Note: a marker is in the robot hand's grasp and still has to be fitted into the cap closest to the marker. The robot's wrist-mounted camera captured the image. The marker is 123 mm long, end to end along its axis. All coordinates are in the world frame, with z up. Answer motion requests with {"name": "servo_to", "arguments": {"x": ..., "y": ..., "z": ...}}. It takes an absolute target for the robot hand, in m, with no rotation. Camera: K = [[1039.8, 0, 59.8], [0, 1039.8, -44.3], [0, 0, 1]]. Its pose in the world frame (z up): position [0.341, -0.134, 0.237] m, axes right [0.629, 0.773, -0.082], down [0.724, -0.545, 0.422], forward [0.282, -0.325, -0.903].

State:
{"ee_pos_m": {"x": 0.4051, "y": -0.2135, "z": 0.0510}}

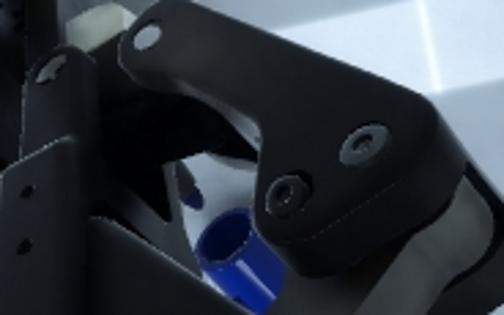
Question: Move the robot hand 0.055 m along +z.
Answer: {"name": "servo_to", "arguments": {"x": 0.4051, "y": -0.2135, "z": 0.1060}}

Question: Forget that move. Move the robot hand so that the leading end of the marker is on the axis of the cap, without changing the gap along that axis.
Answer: {"name": "servo_to", "arguments": {"x": 0.4051, "y": -0.2149, "z": 0.0490}}
